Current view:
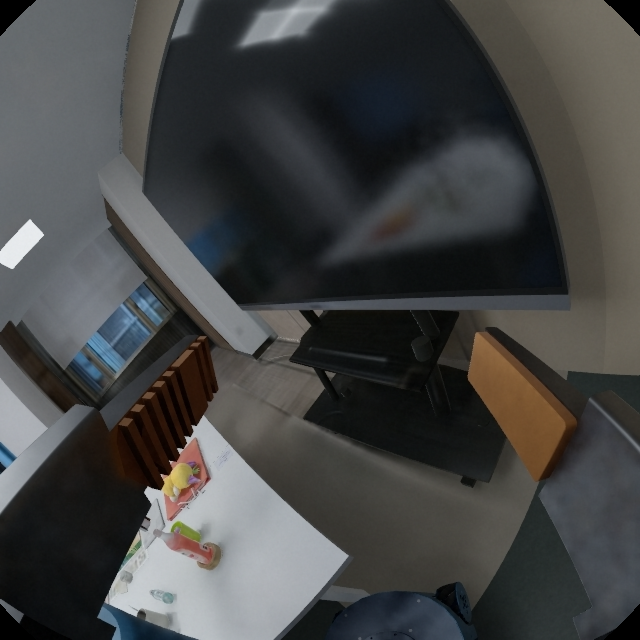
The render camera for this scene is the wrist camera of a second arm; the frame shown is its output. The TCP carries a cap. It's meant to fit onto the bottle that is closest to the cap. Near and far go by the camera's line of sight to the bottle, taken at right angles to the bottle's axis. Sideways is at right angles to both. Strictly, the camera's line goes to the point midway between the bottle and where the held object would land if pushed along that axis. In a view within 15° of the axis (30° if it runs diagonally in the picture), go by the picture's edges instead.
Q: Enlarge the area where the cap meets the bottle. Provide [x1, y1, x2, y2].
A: [90, 480, 190, 580]
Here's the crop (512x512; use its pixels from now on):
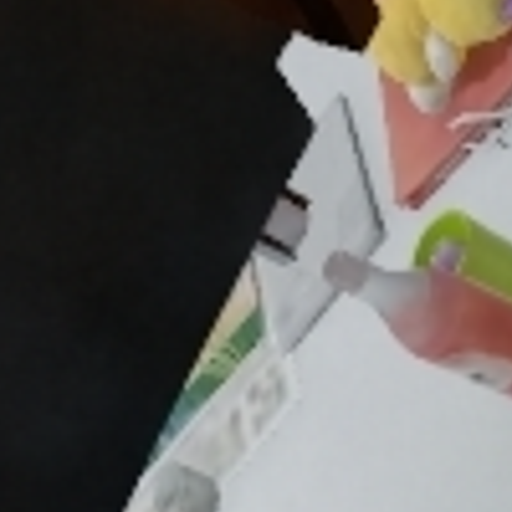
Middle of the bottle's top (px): (332, 264)
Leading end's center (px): (294, 231)
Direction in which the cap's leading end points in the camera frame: [0.54, 0.75, 0.39]
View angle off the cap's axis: 65°
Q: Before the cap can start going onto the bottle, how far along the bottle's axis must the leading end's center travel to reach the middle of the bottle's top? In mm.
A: Hard to tell from this far: about 0 to 63 mm. A closer look would help.
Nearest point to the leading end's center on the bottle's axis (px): (288, 241)
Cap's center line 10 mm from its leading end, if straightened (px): (279, 223)
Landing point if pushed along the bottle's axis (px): (338, 254)
